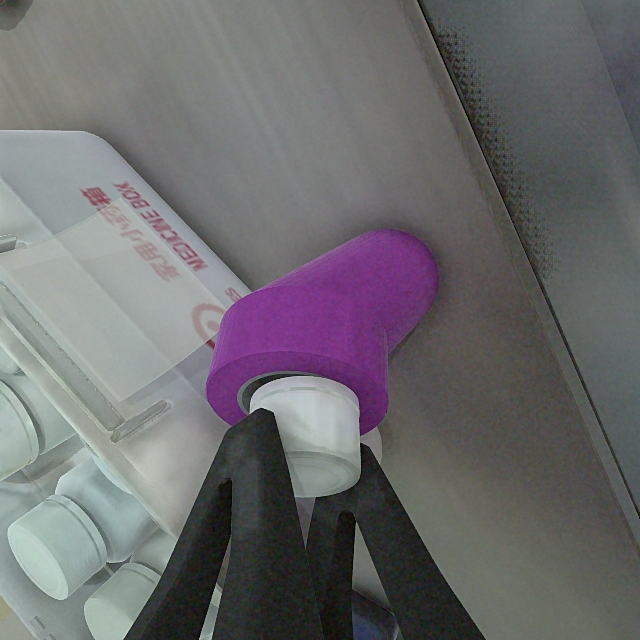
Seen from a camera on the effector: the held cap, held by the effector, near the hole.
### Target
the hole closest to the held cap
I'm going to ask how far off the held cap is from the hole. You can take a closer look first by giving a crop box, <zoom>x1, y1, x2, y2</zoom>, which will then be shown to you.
<zoom>200, 320, 430, 550</zoom>
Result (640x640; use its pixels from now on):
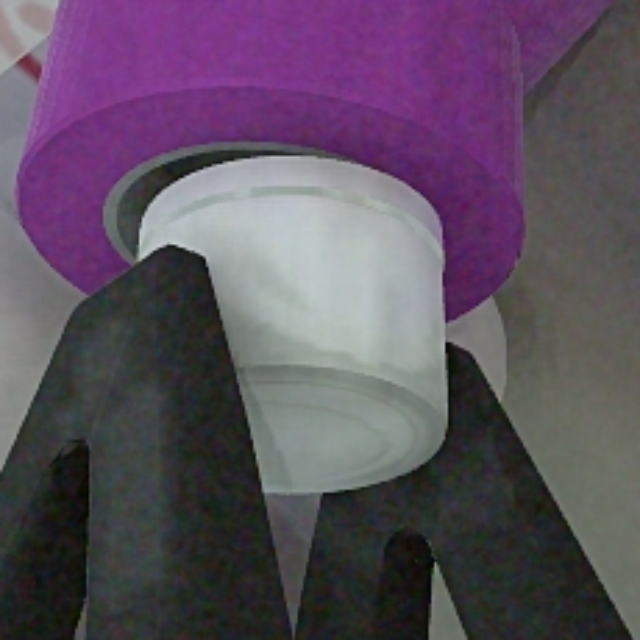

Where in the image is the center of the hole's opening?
[268, 235]

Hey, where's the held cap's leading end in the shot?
[291, 239]

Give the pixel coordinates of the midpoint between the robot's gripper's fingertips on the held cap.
[278, 324]

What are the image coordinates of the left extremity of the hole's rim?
[115, 220]

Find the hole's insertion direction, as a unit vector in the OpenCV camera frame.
[0.06, -0.77, 0.64]

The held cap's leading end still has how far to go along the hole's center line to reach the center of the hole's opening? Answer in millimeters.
1 mm

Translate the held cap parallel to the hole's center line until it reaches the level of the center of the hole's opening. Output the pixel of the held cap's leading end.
[293, 225]

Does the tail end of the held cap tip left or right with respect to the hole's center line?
Right

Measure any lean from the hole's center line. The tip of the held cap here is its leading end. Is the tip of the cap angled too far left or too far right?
Too far left

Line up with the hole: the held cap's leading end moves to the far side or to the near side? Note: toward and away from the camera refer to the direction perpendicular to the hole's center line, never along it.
Far side

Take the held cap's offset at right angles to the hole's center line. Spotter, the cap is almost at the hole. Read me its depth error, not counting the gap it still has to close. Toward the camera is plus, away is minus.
+2 mm

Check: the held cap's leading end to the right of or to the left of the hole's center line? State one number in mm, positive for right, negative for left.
2

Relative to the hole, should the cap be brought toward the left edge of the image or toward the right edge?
It should be brought toward the left edge.
